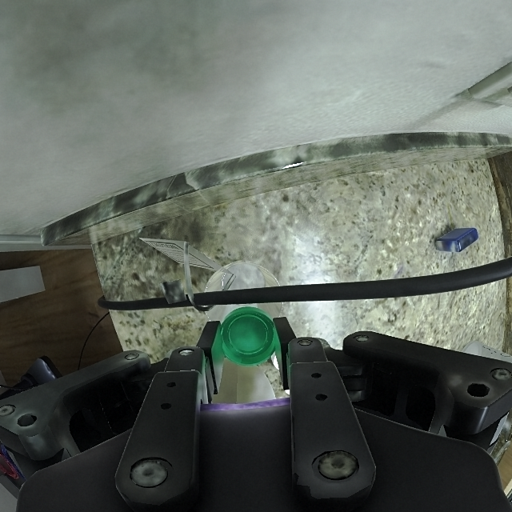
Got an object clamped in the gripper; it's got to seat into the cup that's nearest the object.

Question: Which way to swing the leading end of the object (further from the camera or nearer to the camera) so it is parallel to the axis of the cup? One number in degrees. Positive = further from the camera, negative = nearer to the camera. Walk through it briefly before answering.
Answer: Leading end at (247, 333)
10 mm back along its center line: (248, 339)
If it were straight, that would be at (248, 340)
The difference has a component of 0.6 px nearer to the camera
At about 1.85 px/mm, that's 0.6 / 1.85 = 0.3 mm
Its rear end leans asin(0.3 / 10) = 2° that way, so its leading end points further from the camera
=> -2

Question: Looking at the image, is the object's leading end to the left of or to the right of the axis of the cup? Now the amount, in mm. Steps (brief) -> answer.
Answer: Leading end at (247, 333), cup at (243, 302)
Gap along the axis ≈ 32.2 mm
Pushed straight in, it lands at (247, 316)
Its miss has a component of 3.7 px to the right
Scale that way ≈ 1.54 px/mm
Offset = 3.7 / 1.54 = 2.4 mm
=> right, 2.4 mm

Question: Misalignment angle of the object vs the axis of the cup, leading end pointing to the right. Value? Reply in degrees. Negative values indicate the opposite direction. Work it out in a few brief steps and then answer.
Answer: Leading end at (247, 333)
10 mm back along its center line: (248, 339)
If it were straight, that would be at (248, 340)
The difference has a component of 0.3 px to the left
At about 2.03 px/mm, that's 0.3 / 2.03 = 0.1 mm
Its rear end leans asin(0.1 / 10) = 1° that way, so its leading end points to the right
=> 1

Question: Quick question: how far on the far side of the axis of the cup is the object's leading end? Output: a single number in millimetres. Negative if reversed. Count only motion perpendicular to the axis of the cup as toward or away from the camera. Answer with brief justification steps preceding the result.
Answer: Leading end at (247, 333), cup at (243, 302)
Gap along the axis ≈ 32.2 mm
Pushed straight in, it lands at (247, 316)
Its miss has a component of 14.0 px further from the camera
Scale that way ≈ 1.47 px/mm
Offset = 14.0 / 1.47 = 9.5 mm
=> 9.5

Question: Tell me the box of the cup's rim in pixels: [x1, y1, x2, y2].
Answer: [205, 263, 281, 337]

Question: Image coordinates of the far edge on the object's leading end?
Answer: (248, 358)

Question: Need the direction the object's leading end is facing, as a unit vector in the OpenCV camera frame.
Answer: [-0.03, -0.02, 1.00]

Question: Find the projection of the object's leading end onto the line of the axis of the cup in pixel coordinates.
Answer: (243, 316)

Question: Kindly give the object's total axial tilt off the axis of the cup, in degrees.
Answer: 2°
